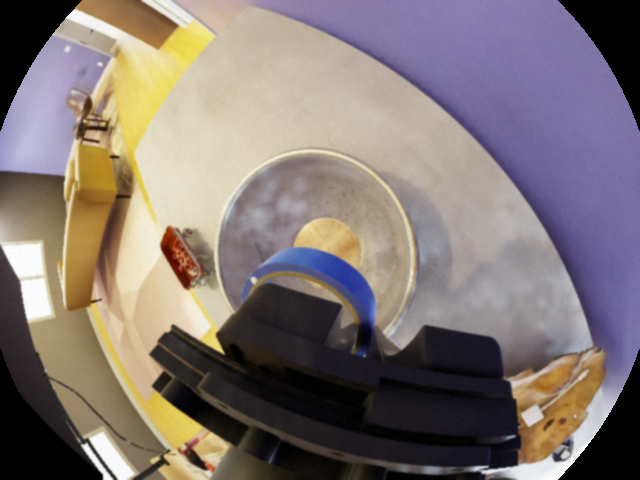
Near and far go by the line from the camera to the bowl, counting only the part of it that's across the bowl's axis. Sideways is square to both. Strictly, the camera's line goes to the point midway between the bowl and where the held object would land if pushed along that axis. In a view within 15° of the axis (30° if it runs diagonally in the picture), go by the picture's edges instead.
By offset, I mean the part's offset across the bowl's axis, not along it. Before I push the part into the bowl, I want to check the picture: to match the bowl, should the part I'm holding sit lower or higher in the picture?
higher

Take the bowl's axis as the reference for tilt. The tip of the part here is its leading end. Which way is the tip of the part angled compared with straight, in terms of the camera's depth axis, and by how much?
Toward the camera, 9°

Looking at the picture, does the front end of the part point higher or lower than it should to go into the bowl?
higher

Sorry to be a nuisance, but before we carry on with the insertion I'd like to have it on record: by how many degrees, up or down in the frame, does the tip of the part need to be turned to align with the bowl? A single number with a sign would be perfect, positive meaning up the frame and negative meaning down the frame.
-15°

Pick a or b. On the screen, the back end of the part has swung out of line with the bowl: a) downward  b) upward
a

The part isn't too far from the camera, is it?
No, it isn't.

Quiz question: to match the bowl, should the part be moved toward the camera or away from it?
Away from it

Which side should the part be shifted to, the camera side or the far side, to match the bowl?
The far side, 3.2 mm.
